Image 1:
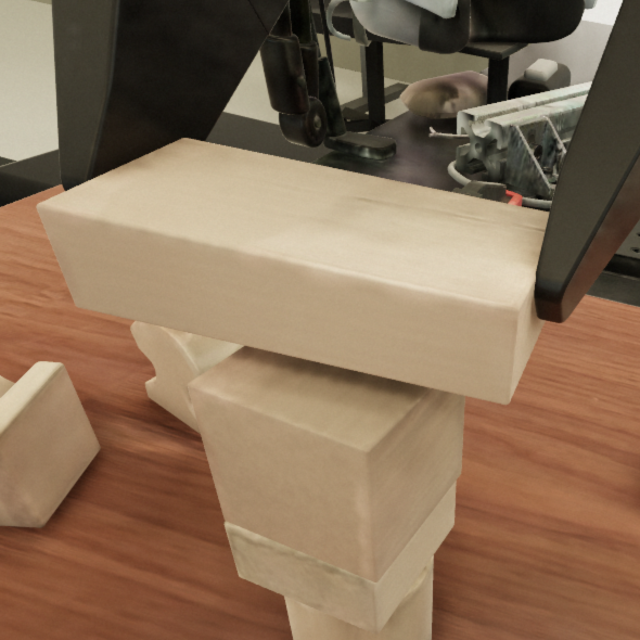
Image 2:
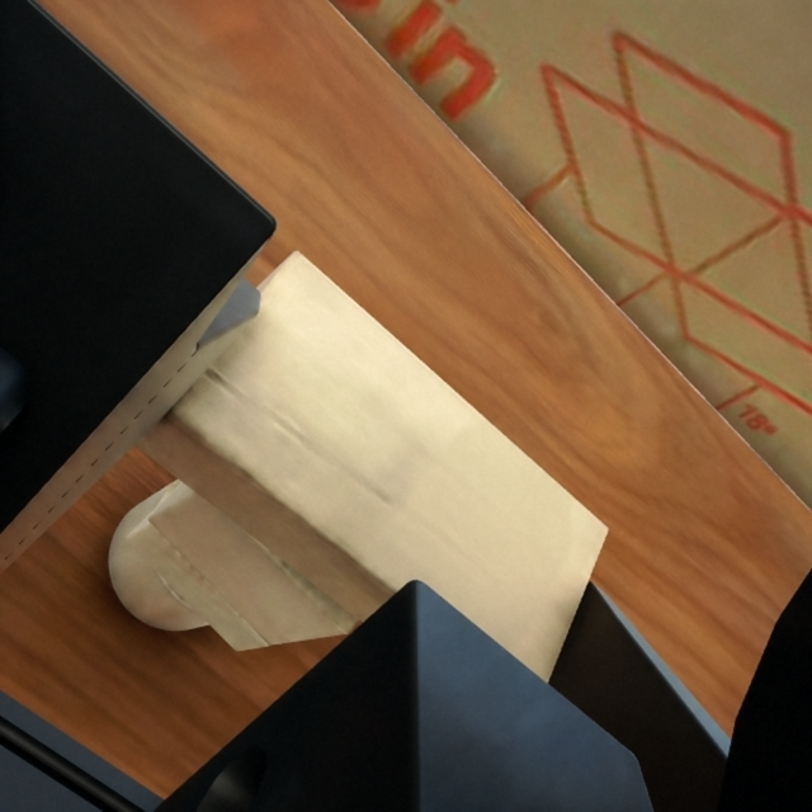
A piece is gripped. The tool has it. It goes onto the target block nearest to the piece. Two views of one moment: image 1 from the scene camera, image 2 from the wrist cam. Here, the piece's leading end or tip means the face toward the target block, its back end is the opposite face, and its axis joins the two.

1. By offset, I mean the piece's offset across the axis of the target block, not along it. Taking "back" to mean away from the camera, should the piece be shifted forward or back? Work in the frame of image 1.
forward
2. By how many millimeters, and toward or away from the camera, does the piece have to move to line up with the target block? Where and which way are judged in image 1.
3.0 mm toward the camera.
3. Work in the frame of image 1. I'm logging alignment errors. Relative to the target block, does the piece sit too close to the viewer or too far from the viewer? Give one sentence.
It sits too far from the viewer.
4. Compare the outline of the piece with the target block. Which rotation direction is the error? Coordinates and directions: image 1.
Counterclockwise
